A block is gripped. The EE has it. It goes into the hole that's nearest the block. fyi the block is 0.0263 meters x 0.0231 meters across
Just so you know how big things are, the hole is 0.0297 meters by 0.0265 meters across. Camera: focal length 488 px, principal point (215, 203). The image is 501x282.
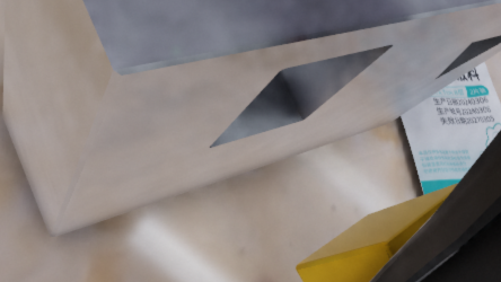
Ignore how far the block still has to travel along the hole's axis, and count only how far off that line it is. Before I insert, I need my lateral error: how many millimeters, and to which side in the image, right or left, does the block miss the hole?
2.9 mm, right
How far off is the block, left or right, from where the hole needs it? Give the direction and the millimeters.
2.9 mm right
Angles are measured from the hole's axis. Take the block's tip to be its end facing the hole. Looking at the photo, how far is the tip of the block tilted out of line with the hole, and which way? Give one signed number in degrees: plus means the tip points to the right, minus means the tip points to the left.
-4.0°
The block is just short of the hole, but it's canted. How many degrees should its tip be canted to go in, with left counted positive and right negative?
-4.0°
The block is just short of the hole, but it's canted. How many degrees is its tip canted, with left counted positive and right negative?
+4.0°
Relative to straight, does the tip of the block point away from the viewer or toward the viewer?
toward
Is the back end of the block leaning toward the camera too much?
No
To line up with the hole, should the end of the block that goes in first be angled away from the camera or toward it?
away
